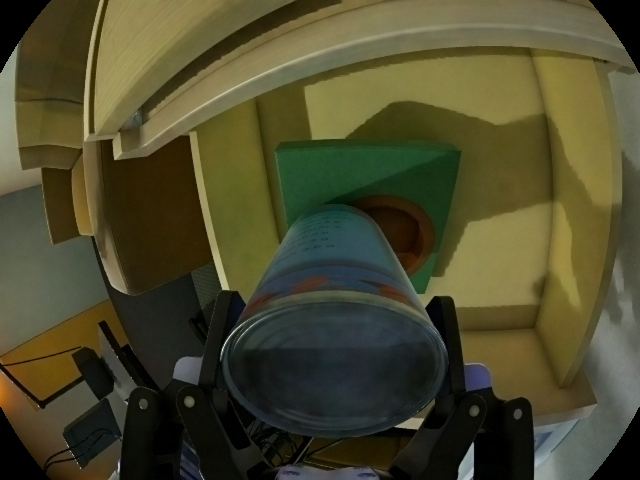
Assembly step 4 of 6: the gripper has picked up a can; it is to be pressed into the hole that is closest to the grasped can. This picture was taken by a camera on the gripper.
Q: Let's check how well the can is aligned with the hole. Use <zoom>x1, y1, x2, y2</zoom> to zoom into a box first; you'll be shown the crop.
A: <zoom>150, 140, 490, 480</zoom>
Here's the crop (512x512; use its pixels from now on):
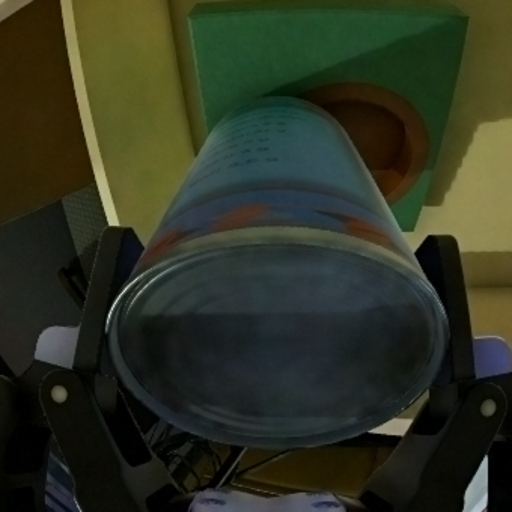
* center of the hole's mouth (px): (343, 162)
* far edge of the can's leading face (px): (288, 238)
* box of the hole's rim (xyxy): [271, 99, 412, 211]
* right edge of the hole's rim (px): (412, 155)
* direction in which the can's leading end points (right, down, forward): [0.06, -0.33, 0.94]
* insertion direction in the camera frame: [0.05, -0.61, 0.79]
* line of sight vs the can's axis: 23 degrees
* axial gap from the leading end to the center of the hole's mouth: 15.4 mm
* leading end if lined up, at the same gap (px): (347, 182)
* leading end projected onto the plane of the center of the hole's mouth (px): (278, 152)
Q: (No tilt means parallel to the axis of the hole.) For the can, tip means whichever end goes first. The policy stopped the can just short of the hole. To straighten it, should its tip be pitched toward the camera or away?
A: Its tip should be pitched toward the camera.
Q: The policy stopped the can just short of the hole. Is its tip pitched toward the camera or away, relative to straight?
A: Its tip is pitched away from the camera.
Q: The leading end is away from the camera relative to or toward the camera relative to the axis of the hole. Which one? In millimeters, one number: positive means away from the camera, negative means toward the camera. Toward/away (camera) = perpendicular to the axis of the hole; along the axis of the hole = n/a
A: -10.5
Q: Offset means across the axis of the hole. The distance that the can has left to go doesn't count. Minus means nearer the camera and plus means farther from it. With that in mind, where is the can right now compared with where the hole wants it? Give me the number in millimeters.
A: -10.5 mm
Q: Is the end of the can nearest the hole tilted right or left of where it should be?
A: left
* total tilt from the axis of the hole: 18 degrees
